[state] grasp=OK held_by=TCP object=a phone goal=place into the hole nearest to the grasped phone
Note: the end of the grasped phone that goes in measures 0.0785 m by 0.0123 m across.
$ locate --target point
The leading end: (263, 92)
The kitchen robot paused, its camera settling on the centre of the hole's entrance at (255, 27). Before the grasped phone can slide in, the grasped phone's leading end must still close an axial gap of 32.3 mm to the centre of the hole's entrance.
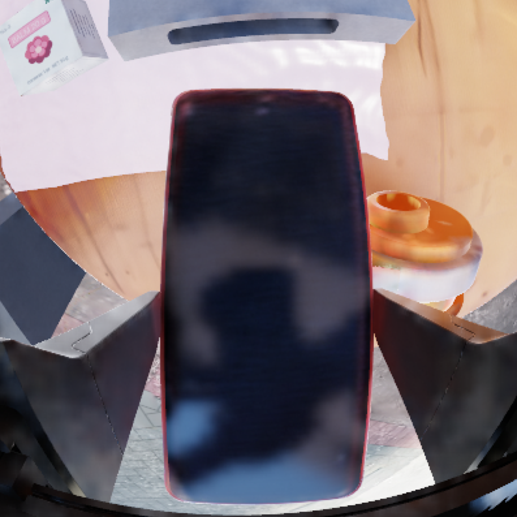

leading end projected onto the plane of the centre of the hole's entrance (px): (253, 34)
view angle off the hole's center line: 54 degrees
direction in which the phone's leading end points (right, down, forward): [0.01, -0.99, 0.17]
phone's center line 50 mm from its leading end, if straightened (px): (279, 203)
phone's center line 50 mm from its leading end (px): (267, 198)

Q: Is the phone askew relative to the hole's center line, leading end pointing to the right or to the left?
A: right

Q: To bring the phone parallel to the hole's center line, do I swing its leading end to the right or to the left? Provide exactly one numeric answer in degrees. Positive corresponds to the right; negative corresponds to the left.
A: -5
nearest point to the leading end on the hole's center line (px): (266, 87)

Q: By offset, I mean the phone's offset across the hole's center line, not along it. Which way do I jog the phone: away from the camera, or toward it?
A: toward

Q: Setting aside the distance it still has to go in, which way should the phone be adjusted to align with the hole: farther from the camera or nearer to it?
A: Nearer

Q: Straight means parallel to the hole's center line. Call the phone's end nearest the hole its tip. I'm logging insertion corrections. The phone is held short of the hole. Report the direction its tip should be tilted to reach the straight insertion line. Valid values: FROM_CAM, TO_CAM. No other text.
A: TO_CAM

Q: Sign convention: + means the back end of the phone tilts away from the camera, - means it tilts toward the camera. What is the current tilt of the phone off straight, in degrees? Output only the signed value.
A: -14
